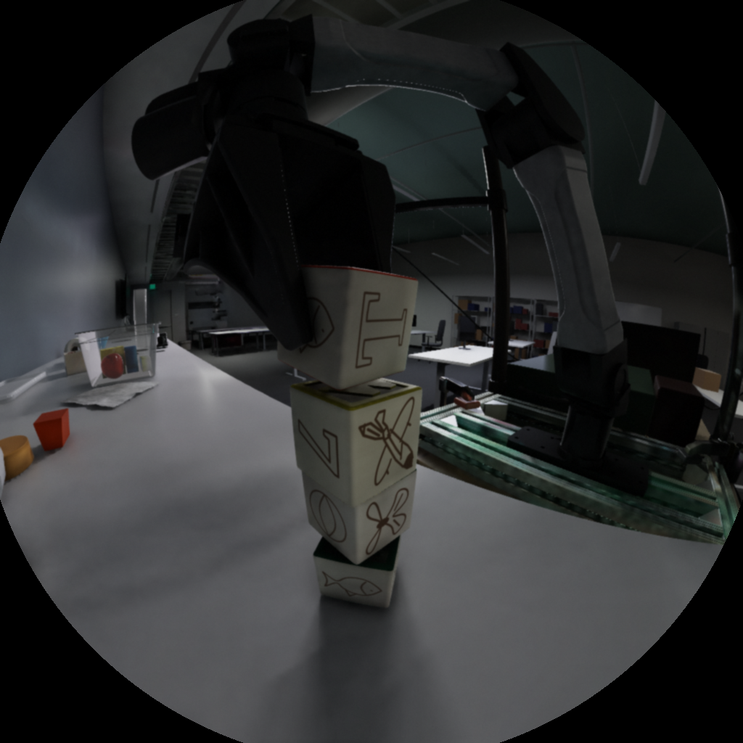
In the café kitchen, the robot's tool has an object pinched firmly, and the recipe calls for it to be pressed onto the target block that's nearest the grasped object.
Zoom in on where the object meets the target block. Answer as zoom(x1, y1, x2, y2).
zoom(180, 170, 460, 450)
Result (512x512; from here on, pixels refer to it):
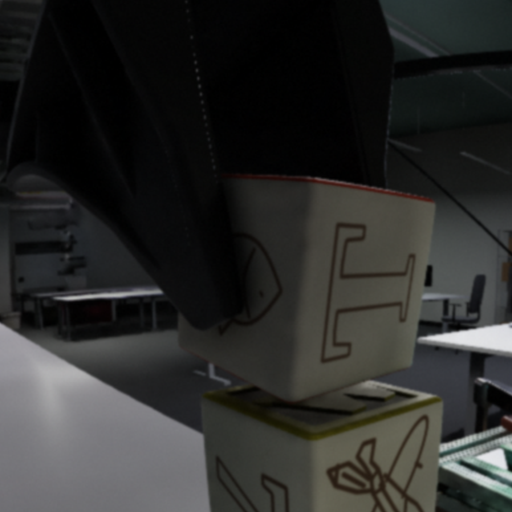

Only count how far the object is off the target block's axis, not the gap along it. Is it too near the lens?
No

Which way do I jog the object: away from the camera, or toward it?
toward
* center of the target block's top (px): [320, 394]

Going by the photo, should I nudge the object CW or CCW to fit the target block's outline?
Nudge it 5° CW.

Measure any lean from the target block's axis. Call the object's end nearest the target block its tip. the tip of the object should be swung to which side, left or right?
right

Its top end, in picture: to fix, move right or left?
left
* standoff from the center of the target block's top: 5 mm
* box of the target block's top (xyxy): [197, 368, 447, 438]
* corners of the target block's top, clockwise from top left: [197, 391], [326, 368], [447, 396], [311, 438]
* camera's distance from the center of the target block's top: 8.2 cm
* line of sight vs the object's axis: 72°

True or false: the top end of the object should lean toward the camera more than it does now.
False

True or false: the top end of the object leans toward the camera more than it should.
True
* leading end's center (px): [294, 358]
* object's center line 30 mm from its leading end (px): [312, 184]
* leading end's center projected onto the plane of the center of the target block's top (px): [294, 386]
